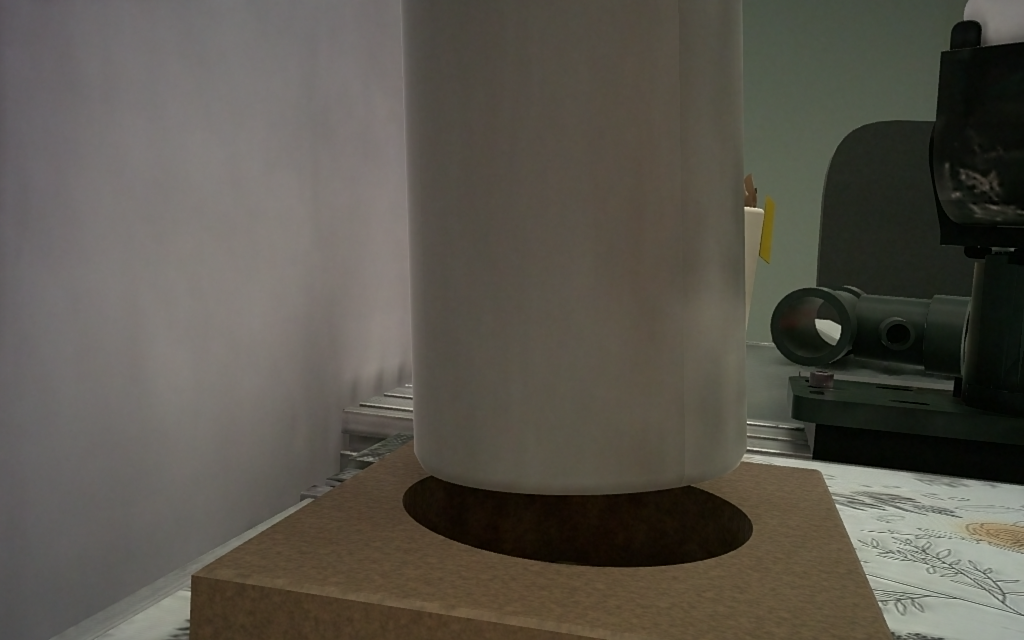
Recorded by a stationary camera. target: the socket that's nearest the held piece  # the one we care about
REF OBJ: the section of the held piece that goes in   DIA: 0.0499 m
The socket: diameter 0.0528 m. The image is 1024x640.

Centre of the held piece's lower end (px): (578, 456)
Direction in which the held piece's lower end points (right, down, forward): [0.03, 1.00, 0.06]

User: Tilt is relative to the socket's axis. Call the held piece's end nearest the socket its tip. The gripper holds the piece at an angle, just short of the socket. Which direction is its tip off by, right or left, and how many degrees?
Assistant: Right, 5 degrees

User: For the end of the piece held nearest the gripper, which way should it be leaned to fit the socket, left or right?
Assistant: right
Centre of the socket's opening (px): (575, 505)
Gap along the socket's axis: 7.5 mm
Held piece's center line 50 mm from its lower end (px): (571, 126)
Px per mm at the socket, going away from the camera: 1.8
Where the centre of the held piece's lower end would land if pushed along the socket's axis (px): (575, 504)

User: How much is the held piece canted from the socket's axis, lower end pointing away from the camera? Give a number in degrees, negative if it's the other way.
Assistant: -1

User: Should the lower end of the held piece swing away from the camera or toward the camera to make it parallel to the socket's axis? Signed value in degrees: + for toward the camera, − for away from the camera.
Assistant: -1
